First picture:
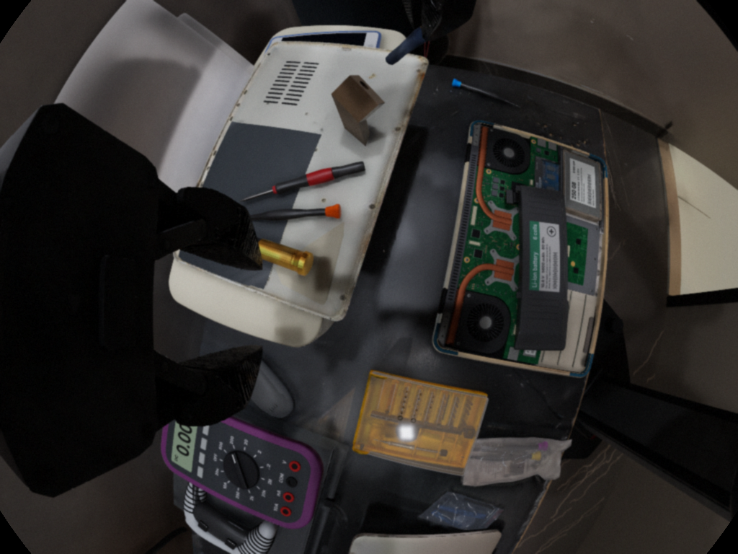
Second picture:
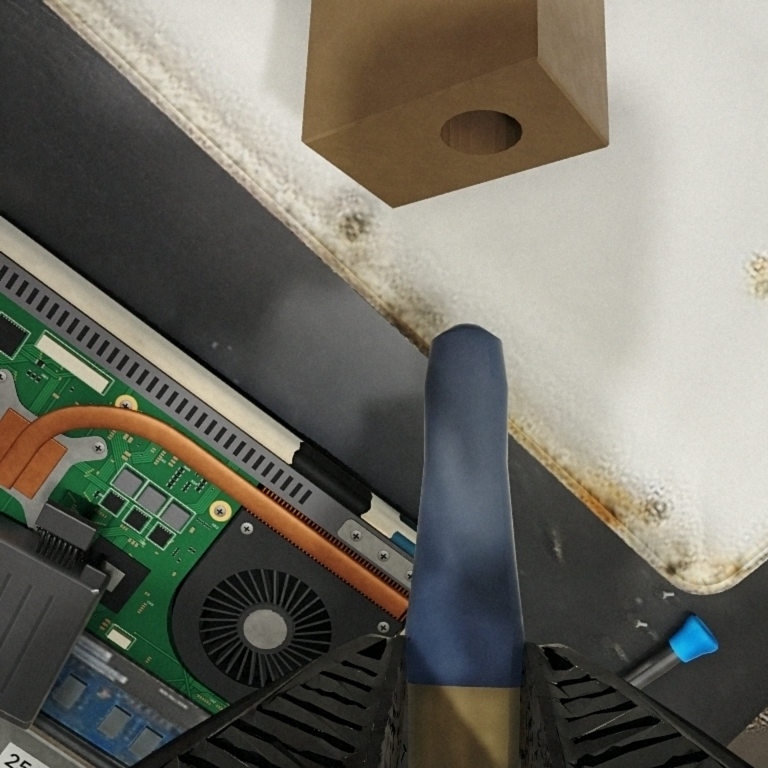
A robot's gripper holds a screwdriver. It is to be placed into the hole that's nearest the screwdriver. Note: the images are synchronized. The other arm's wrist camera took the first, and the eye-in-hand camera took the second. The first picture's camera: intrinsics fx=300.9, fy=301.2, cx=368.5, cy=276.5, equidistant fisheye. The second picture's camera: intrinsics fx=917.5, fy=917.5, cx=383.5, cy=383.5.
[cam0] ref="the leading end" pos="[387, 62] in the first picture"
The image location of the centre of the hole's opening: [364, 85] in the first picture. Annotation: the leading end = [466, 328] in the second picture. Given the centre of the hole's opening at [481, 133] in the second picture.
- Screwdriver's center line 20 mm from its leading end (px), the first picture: [404, 48]
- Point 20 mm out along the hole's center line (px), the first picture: [379, 71]
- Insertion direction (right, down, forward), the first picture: [-0.70, 0.41, 0.59]
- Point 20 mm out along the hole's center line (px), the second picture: [480, 260]
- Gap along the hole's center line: 31 mm
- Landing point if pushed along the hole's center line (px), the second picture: [469, 118]
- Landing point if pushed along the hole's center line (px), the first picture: [362, 85]

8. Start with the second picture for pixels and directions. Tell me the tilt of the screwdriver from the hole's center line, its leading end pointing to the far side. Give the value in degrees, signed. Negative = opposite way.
-1

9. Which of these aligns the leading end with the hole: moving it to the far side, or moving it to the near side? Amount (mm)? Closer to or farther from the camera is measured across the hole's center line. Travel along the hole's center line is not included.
4 mm to the far side

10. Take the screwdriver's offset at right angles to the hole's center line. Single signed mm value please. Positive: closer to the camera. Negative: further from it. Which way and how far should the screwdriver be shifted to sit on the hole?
-4

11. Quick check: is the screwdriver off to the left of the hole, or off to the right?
It's off to the left.

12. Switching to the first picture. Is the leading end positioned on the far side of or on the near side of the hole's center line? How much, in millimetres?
4 mm to the near side

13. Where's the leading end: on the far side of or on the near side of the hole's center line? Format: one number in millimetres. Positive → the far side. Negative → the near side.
-4

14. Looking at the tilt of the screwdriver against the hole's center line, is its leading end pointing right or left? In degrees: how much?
0°
